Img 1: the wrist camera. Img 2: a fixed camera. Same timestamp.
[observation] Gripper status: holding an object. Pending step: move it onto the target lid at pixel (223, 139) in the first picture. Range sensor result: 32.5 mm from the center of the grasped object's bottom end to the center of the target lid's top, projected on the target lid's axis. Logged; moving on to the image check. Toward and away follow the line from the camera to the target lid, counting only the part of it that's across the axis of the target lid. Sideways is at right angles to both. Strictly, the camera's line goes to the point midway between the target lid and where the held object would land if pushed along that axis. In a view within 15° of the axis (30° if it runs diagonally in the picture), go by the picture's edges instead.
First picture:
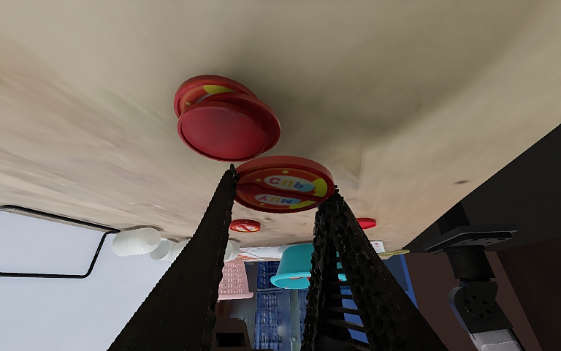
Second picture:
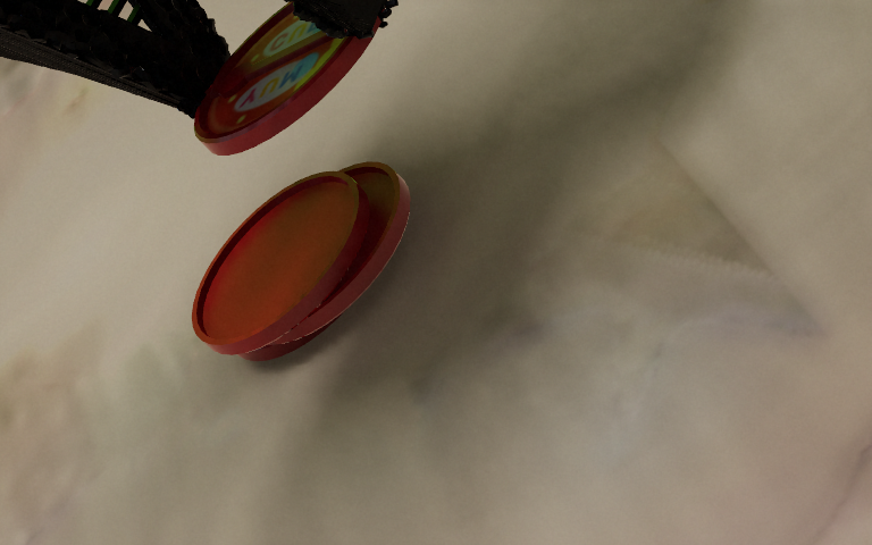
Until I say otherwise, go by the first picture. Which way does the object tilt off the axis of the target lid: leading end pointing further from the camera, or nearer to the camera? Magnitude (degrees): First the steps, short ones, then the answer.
If it were straight, the object would be seen about 65° from end-on
It's seen about 61° from end-on
Its back end leans 65 - 61 = 4° nearer to the camera, so its leading end points further from the camera
=> 4 degrees further
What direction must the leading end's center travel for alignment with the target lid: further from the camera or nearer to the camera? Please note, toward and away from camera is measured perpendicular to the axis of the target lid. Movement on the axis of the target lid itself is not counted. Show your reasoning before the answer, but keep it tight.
The first picture: leading end at (281, 186), target lid at (223, 139)
The second picture: leading end at (294, 69), target lid at (273, 256)
Let g be the gap along the axis, d the offset away from the first picture's camera, and s the offset to the right in the first picture
s ≈ 32.4 mm
In the first picture it looks 16.5 mm out along the axis: 0.8 g + 0.59 d - 0.1 s = 16.5
In the second picture it looks 23.9 mm out along the axis: 0.9 g - 0.34 d - 0.28 s = 23.9
Solving: g = 32.6 mm, d = -10.7 mm
=> Further
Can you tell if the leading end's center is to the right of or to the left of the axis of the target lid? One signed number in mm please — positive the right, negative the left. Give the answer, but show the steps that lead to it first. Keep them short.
Leading end at (281, 186), target lid at (223, 139)
Gap along the axis ≈ 32.5 mm
Pushed straight on, it lands at (281, 134)
Its miss has a component of 57.1 px to the right
Scale that way ≈ 1.76 px/mm
Offset = 57.1 / 1.76 = 32.4 mm
=> 32.4
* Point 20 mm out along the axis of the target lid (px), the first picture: (218, 169)
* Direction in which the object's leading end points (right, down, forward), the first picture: [0.00, -0.85, 0.53]
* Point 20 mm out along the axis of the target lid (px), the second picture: (213, 200)
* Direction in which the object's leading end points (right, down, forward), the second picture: [0.61, 0.65, 0.45]
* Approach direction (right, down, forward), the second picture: [0.62, 0.61, 0.50]
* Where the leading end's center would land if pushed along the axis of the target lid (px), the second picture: (390, 166)
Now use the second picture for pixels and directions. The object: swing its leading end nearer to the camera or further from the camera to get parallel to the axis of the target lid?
Further
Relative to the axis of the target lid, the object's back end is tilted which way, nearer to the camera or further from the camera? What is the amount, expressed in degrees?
3 degrees further
